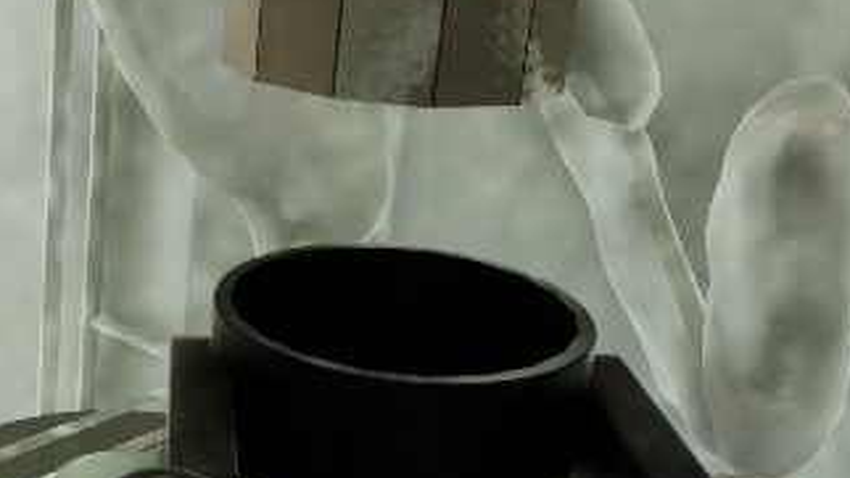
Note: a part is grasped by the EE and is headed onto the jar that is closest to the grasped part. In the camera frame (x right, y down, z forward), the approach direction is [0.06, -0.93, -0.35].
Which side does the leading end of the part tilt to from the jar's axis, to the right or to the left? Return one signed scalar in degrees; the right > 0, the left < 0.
-1
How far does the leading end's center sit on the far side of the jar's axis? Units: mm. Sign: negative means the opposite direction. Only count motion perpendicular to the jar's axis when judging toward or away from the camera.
-5
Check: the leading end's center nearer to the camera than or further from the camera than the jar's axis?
Nearer
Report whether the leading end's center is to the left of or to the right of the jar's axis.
Right
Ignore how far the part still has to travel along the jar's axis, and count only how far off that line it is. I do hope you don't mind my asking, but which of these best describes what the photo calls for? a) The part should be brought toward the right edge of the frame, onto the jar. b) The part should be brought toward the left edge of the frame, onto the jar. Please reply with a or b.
b
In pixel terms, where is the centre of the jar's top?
(391, 71)
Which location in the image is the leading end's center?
(401, 304)
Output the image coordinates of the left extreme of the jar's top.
(224, 55)
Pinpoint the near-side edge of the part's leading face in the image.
(394, 382)
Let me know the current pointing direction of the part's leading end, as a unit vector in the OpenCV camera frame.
[0.03, -0.93, -0.36]
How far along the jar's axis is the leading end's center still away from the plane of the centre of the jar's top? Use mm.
26 mm
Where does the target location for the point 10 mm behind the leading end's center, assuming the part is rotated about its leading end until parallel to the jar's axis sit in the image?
(391, 380)
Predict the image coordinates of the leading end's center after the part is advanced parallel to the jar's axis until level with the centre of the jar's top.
(429, 84)
